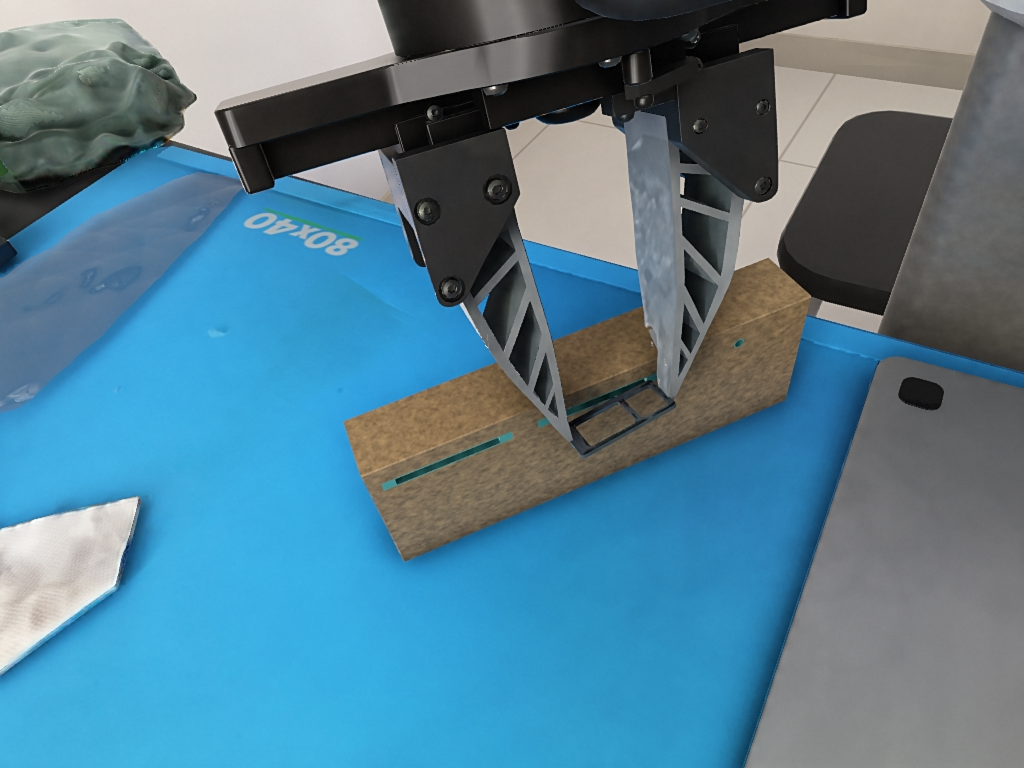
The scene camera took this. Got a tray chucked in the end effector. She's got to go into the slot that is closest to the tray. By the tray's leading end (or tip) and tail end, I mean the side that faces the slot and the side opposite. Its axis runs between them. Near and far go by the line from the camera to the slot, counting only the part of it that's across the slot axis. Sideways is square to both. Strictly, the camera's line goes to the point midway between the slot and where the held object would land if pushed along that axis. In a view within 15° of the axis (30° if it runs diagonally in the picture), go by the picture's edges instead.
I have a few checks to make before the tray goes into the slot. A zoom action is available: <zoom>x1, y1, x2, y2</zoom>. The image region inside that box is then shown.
<zoom>510, 300, 710, 500</zoom>
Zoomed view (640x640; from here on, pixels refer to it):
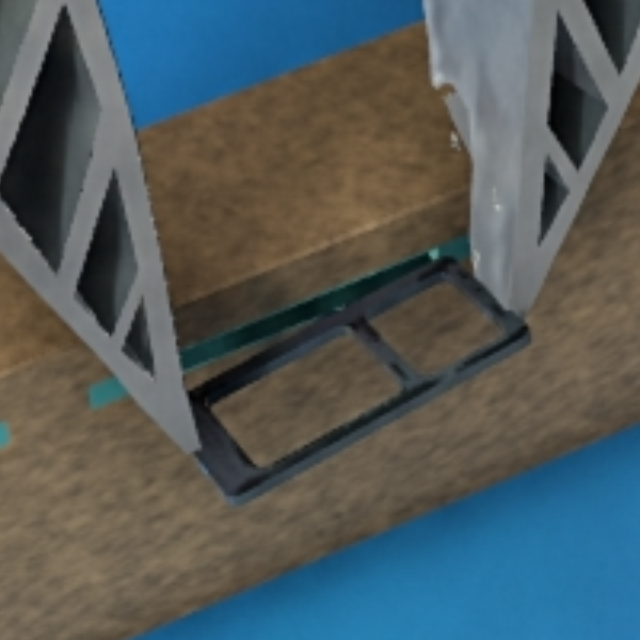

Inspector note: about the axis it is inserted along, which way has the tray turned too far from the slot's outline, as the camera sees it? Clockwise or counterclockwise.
counterclockwise

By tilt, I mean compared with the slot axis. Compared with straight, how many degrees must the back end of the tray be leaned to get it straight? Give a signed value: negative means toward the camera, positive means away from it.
+9°

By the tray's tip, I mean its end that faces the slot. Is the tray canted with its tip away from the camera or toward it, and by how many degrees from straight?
Tip away from the camera, 9°

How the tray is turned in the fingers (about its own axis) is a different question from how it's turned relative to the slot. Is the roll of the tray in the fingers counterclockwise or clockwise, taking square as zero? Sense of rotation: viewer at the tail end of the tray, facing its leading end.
Counterclockwise

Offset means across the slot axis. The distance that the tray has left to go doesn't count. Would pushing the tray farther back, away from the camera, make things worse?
No

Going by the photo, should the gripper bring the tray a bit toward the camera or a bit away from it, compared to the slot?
A bit away from the camera, 2.4 mm.
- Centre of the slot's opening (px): [285, 319]
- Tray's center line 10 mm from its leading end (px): [357, 397]
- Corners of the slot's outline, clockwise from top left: [128, 373], [437, 248], [437, 267], [130, 392]
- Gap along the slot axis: 4.4 mm
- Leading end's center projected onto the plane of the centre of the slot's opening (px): [284, 302]
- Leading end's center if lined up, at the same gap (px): [306, 351]
